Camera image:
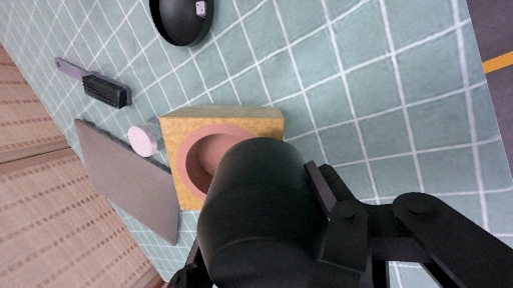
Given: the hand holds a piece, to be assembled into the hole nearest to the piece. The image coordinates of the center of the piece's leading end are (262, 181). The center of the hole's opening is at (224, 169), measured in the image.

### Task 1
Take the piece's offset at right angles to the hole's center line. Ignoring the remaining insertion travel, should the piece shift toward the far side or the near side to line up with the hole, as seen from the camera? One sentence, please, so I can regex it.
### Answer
It should shift toward the far side.
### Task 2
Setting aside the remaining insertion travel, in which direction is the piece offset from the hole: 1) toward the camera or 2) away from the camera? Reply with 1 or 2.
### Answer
1
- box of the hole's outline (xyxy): [185, 133, 263, 200]
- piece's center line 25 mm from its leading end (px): (262, 203)
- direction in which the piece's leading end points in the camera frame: [0.04, -0.39, 0.92]
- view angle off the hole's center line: 34.9°
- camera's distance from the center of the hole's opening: 16.5 cm
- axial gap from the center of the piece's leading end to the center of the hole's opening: 28.5 mm
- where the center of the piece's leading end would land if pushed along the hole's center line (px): (262, 163)
